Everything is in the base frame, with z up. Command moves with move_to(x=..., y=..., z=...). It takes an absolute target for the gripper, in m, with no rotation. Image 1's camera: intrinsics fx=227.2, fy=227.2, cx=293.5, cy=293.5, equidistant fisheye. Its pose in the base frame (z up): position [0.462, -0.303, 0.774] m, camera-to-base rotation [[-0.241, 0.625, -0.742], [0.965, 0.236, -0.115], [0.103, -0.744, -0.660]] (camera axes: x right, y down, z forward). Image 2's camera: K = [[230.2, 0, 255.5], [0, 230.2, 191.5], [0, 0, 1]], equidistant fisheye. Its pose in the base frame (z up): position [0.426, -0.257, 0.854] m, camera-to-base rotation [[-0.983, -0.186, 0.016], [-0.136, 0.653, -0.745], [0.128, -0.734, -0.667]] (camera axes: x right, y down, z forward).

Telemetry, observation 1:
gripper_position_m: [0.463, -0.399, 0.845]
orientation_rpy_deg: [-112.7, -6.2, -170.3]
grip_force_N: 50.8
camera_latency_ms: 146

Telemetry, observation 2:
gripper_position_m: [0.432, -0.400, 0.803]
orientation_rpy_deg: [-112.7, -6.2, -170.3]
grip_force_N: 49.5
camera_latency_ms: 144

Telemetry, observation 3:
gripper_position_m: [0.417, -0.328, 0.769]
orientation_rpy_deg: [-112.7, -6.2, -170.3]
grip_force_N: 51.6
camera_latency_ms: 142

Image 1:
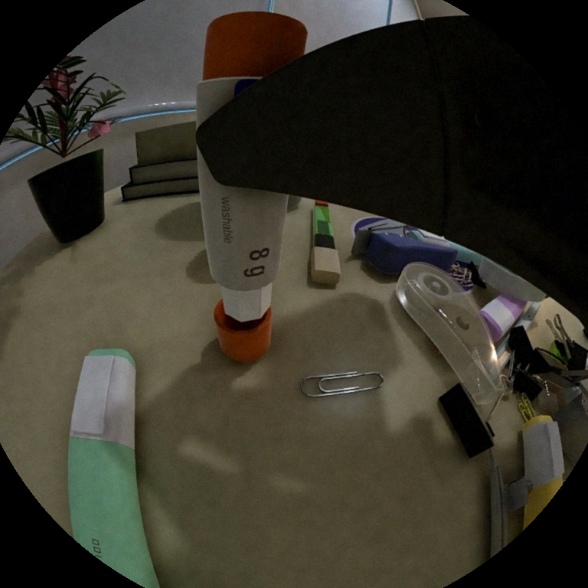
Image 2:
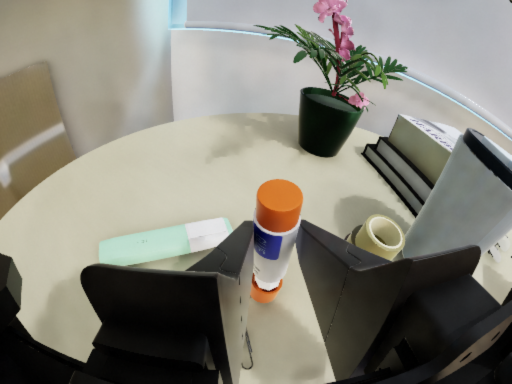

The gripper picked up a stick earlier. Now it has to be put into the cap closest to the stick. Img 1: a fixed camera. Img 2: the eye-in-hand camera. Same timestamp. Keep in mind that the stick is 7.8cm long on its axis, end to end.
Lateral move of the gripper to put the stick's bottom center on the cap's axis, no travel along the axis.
move_to(x=0.417, y=-0.330, z=0.769)
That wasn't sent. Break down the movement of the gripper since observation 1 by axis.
[-0.046, 0.071, -0.076]
